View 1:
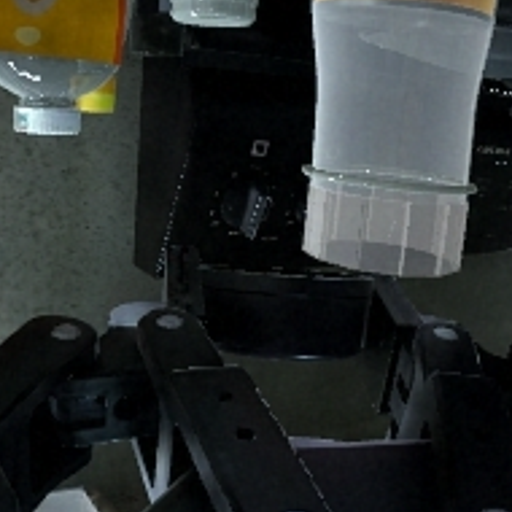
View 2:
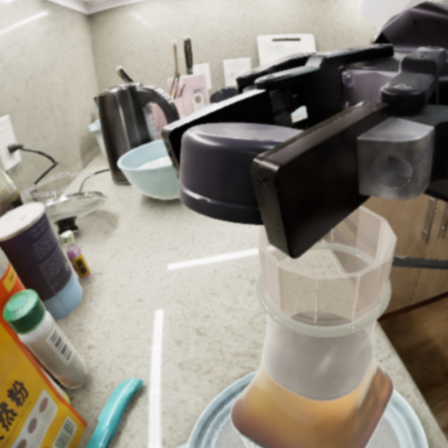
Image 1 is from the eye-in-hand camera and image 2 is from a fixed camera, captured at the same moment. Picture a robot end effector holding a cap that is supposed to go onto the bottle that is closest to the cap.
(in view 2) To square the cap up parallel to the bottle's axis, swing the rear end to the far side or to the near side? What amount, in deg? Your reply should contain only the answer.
7 degrees to the near side
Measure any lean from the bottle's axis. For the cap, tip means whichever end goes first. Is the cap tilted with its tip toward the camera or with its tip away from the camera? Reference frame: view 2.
It's tilted 7° with its tip toward the camera.
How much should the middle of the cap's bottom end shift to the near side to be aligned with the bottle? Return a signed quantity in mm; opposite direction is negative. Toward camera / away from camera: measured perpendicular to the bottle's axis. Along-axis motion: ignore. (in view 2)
10.7
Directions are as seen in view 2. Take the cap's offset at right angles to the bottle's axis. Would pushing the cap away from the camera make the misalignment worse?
Yes
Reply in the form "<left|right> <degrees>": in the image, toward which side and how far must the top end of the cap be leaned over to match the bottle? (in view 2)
left 9
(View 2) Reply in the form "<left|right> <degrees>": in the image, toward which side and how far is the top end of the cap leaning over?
right 9
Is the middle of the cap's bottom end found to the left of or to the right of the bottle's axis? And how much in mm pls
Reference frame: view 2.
18.8 mm left
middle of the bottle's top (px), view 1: (381, 256)
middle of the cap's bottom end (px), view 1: (283, 271)
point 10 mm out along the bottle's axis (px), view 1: (375, 299)
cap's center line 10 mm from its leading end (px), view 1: (280, 314)
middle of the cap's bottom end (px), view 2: (254, 194)
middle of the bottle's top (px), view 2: (327, 232)
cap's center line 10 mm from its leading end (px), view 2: (256, 159)
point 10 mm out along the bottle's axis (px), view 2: (328, 197)
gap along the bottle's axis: 6.4 mm
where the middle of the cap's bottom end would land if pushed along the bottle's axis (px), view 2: (256, 214)
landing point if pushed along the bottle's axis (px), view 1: (286, 243)
